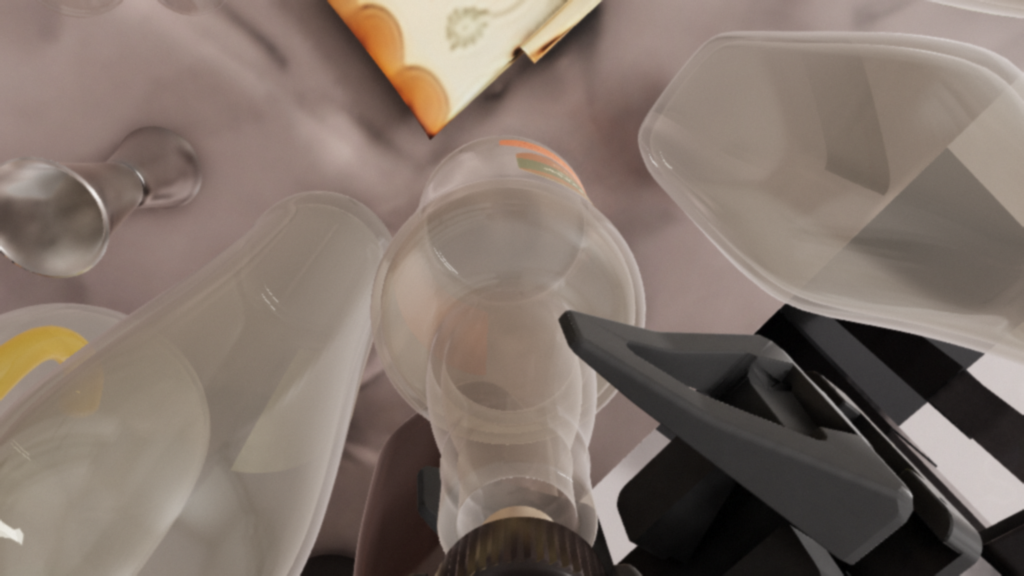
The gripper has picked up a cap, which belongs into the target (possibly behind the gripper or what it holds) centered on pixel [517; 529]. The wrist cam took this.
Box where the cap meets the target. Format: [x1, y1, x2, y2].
[430, 346, 660, 576]
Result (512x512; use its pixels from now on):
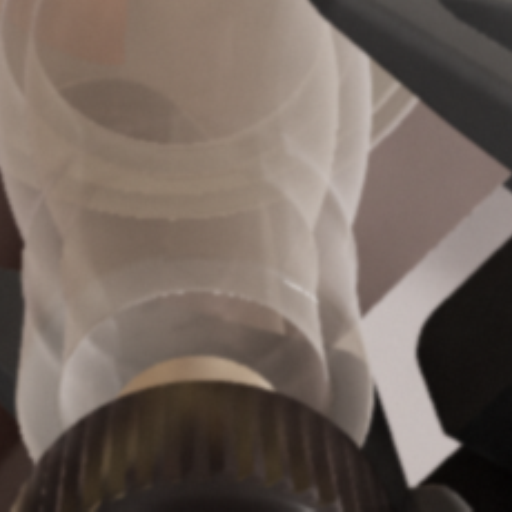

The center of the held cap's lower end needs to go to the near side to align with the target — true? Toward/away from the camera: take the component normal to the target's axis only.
No

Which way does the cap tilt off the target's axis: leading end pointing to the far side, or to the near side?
Far side

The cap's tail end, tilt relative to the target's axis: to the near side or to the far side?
Near side

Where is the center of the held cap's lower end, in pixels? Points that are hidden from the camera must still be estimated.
[197, 437]

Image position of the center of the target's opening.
[195, 409]

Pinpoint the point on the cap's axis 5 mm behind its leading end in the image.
[199, 474]

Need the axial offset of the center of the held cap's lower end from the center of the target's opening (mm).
5.1

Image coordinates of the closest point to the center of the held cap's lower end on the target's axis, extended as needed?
[197, 453]

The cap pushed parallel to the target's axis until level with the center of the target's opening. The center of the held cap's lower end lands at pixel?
[195, 393]

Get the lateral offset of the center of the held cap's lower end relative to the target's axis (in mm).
1.6
